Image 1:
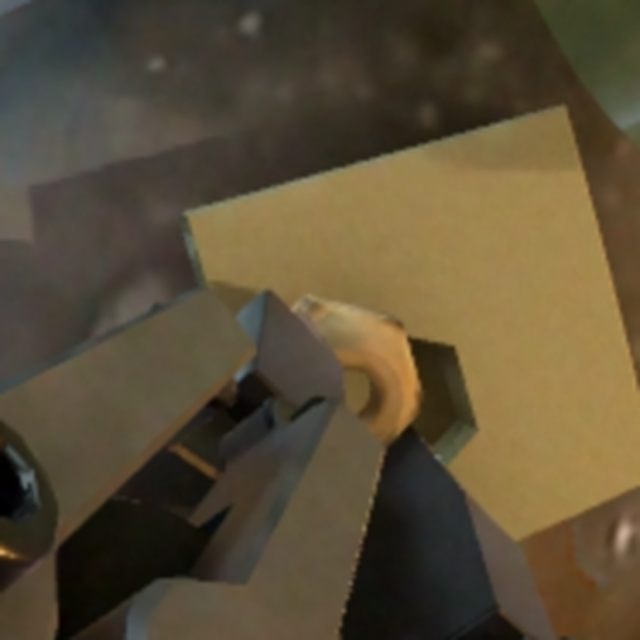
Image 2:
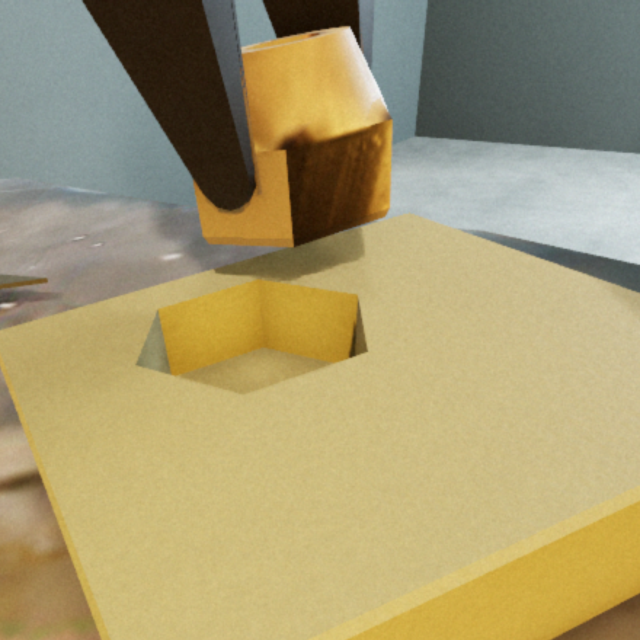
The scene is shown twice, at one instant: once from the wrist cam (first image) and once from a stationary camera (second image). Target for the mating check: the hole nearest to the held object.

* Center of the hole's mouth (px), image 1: [390, 416]
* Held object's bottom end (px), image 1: [327, 375]
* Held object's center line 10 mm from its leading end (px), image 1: [339, 388]
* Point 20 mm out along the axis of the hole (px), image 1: [426, 441]
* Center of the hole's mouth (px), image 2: [252, 328]
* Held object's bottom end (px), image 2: [295, 216]
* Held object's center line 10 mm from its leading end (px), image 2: [288, 128]
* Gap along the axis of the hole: 0.009 m
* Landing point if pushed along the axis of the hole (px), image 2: [297, 281]
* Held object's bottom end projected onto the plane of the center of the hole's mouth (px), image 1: [316, 367]

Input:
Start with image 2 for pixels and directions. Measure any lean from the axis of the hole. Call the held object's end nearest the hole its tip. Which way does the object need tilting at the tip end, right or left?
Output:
Left

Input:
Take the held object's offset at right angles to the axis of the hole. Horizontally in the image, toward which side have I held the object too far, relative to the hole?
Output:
The right.

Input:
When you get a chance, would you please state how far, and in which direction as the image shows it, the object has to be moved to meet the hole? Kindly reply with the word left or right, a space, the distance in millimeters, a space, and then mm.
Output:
left 7 mm

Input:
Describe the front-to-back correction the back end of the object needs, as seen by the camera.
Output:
Leaning toward the camera

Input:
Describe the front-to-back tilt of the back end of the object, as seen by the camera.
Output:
Leaning away from the camera

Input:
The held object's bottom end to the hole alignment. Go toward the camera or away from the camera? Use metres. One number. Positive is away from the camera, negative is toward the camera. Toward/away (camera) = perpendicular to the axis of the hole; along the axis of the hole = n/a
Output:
-0.015
